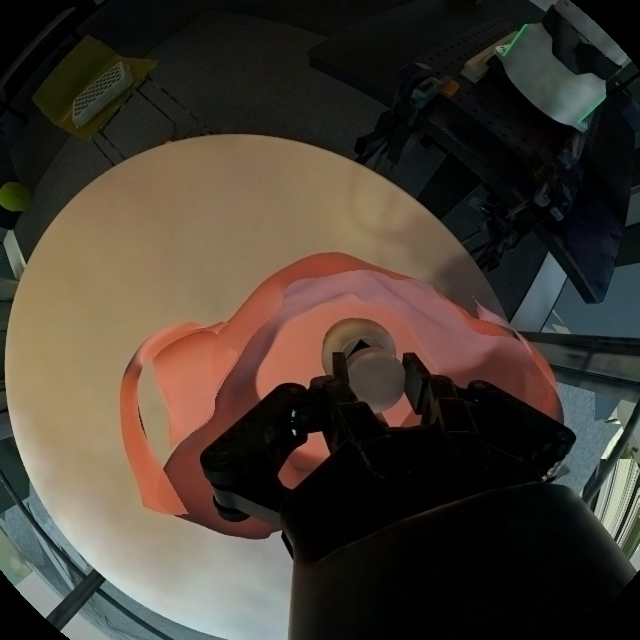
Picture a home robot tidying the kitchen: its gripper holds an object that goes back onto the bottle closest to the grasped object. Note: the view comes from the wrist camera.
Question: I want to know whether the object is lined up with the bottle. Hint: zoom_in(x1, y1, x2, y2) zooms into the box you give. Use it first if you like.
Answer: zoom_in(320, 320, 430, 430)
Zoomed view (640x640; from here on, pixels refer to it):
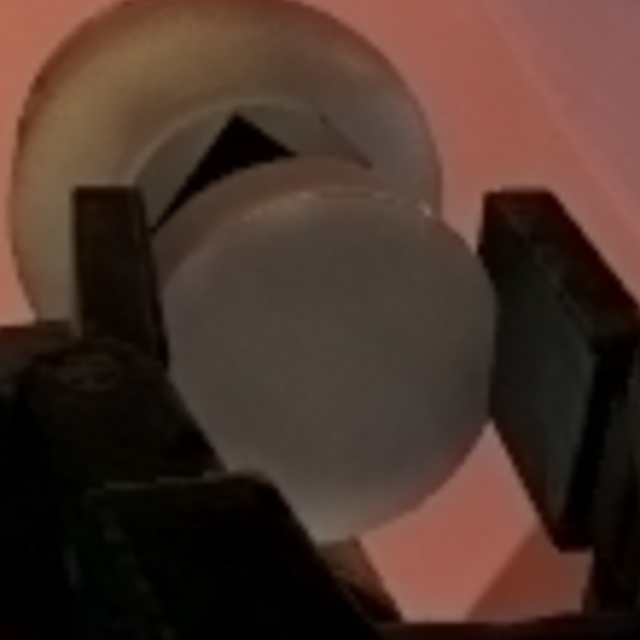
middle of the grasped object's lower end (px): (296, 333)
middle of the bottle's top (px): (256, 244)
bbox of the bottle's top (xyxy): [118, 106, 391, 377]
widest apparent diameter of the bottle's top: 280 px
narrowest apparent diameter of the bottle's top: 268 px
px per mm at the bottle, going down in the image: 9.0
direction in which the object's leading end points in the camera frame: [-0.06, -0.17, 0.98]

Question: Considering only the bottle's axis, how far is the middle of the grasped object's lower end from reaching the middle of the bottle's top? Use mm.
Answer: Hard to tell when looking along the axis: about 0 to 16 mm. A side view would settle it.
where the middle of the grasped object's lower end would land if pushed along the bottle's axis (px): (287, 321)

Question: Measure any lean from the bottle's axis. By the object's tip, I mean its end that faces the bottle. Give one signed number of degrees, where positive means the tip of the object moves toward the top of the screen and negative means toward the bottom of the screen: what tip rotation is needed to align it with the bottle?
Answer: -9

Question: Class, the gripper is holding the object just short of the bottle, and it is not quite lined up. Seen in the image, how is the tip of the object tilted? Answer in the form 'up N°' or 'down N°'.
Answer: up 9°

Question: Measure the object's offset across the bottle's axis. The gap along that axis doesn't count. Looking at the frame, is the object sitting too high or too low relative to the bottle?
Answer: Too low

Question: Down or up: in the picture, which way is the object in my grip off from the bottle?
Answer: down

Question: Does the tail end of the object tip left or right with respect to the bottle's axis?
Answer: right
